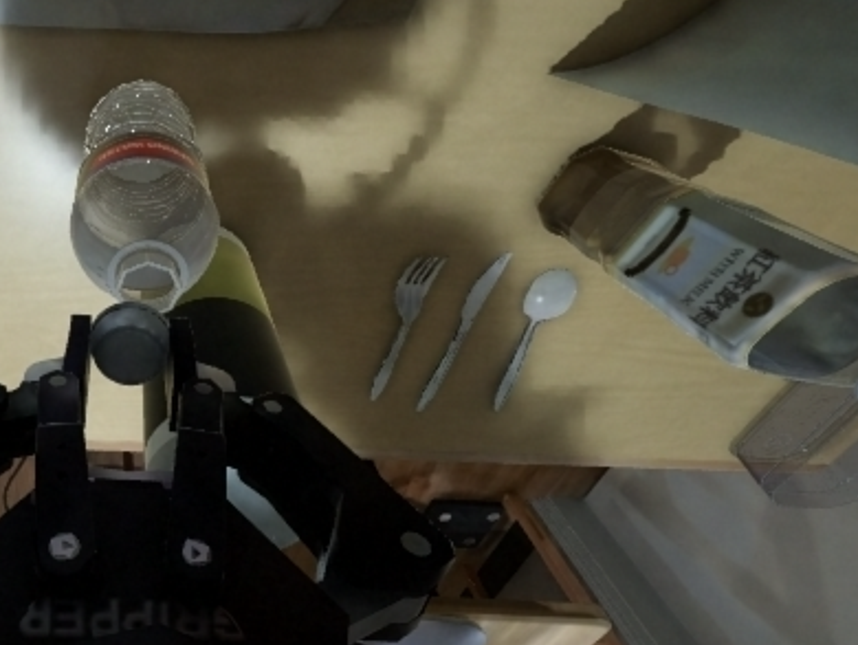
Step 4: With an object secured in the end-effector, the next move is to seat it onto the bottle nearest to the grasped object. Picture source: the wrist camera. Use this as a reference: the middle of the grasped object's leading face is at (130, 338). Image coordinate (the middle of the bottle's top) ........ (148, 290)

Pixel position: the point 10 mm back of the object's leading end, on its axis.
(130, 353)

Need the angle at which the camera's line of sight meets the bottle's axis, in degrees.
32.5

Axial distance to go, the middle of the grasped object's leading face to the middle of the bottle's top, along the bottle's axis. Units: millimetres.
15 mm

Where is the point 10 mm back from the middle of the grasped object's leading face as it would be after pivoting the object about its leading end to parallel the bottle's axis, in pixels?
(130, 355)

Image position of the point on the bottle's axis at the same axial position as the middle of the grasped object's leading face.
(149, 314)

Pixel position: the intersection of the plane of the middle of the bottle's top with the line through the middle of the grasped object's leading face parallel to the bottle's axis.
(130, 313)

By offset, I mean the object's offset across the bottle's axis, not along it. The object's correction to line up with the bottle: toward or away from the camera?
Toward

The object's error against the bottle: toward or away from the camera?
Away

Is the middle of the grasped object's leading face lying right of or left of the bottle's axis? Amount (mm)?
7 mm left

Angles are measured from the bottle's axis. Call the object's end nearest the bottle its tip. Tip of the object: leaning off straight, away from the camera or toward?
Away

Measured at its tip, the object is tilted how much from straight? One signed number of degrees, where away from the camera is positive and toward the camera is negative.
+4.9°
